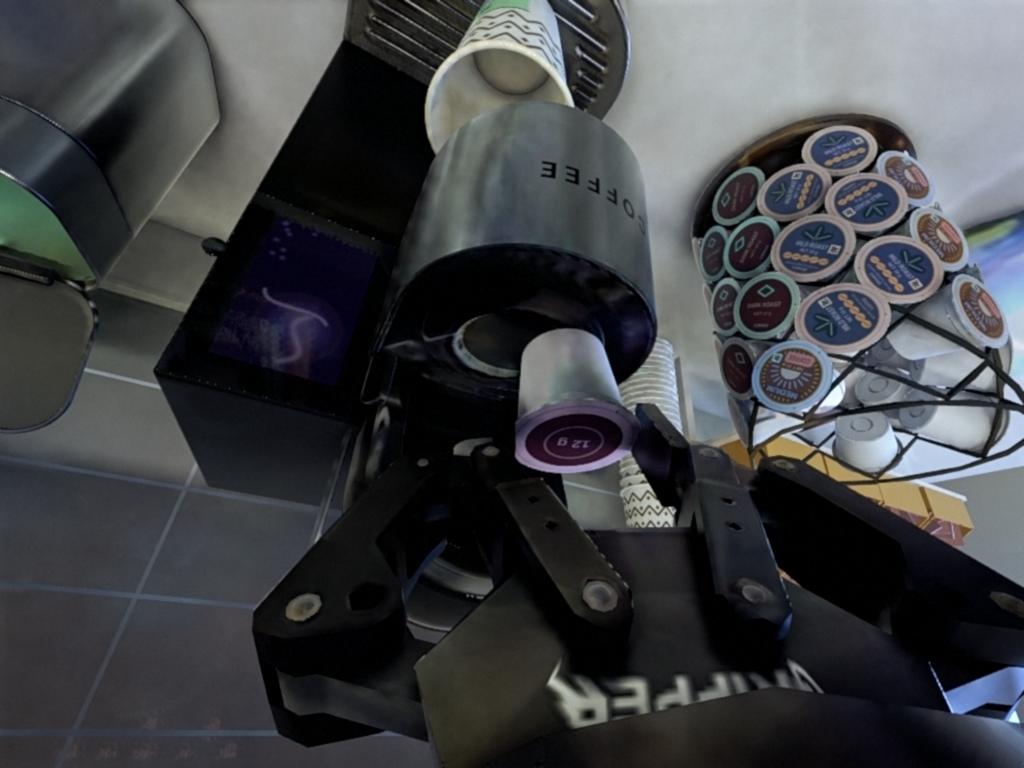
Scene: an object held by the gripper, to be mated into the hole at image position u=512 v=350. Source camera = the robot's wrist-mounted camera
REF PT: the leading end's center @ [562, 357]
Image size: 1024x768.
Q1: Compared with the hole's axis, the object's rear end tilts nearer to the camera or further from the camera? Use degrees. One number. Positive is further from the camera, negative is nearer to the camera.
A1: -11

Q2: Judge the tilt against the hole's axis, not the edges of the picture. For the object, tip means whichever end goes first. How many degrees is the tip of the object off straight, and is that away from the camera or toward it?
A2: 11°, away from the camera

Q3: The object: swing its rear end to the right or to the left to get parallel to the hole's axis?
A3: left

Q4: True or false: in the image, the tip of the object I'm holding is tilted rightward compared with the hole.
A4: False

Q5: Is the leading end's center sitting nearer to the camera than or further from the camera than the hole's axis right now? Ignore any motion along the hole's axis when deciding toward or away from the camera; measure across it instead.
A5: nearer

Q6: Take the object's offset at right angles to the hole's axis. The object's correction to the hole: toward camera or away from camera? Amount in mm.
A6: Away from camera, 7.2 mm.
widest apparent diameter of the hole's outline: 116 px
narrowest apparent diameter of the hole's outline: 64 px
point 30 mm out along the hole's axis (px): [506, 406]
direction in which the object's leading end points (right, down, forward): [-0.02, -0.77, 0.64]
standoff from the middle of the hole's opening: 7.2 mm
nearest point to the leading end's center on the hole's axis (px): [510, 362]
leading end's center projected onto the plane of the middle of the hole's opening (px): [563, 344]
